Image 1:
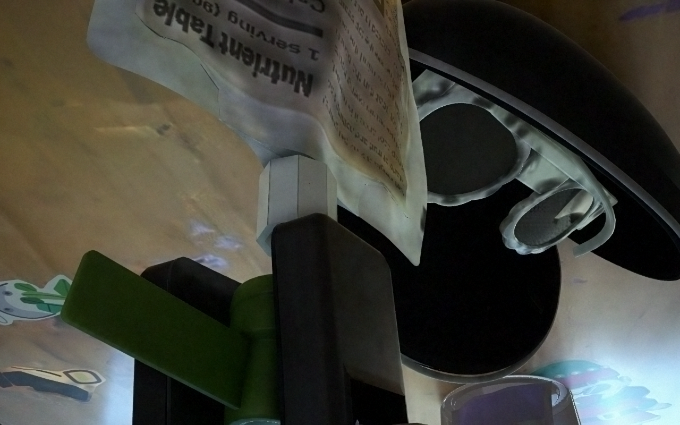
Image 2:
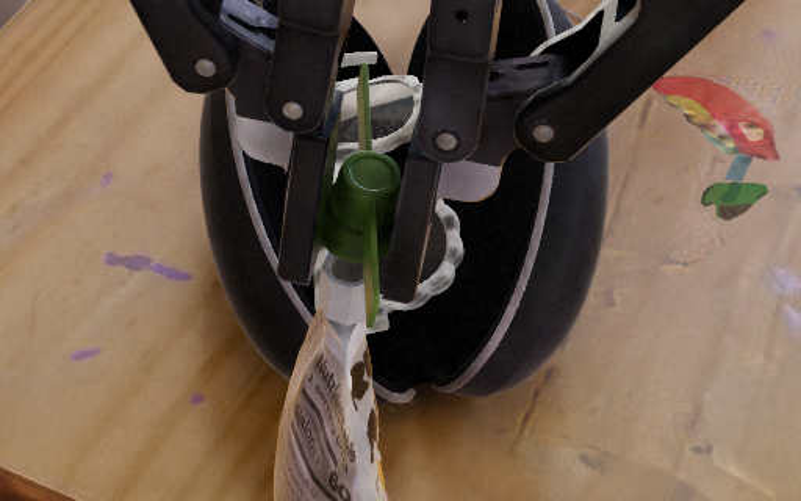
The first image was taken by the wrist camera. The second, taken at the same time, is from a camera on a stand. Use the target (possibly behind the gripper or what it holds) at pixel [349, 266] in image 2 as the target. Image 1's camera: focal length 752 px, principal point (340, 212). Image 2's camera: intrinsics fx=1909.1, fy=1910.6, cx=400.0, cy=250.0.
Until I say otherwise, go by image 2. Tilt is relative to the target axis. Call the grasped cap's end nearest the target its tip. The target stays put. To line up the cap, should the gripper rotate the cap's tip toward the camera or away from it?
Rotate the tip 7° toward the camera.
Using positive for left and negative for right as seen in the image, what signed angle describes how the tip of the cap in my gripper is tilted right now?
6°
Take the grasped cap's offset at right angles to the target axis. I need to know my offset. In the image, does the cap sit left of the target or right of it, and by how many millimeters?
Right of it, 1 mm
